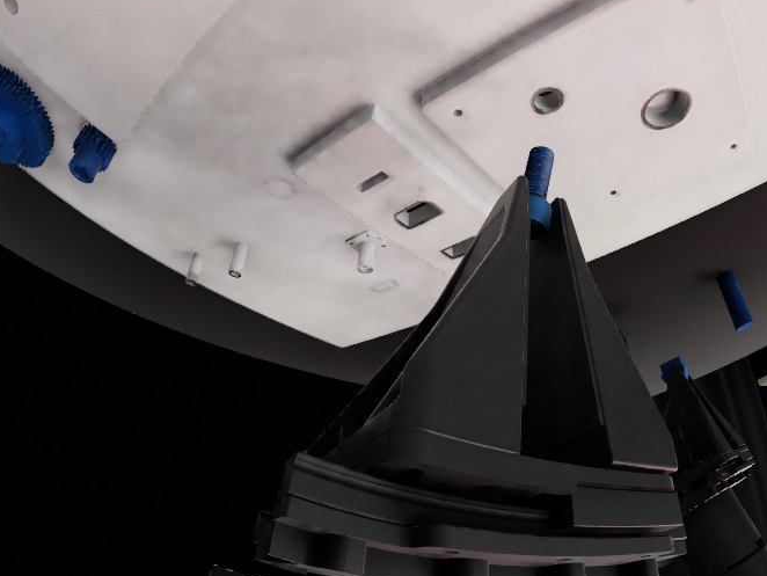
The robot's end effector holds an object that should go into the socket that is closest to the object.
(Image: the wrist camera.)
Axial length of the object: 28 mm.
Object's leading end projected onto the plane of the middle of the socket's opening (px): (530, 101)

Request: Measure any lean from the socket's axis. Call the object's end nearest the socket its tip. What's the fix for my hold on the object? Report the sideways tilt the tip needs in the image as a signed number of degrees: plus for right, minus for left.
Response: -19°

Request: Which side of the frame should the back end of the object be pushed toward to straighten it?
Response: Right
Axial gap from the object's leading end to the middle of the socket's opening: 0.0264 m

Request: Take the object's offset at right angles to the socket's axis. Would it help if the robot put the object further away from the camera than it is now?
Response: Yes

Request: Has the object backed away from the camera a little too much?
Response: No
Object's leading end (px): (542, 154)
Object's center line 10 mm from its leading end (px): (536, 179)
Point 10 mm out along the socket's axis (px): (551, 119)

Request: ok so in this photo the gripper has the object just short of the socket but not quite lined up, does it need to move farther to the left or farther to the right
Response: farther to the right

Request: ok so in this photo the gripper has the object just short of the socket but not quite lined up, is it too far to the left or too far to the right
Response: too far to the left
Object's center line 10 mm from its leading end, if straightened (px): (547, 177)
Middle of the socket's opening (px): (547, 101)
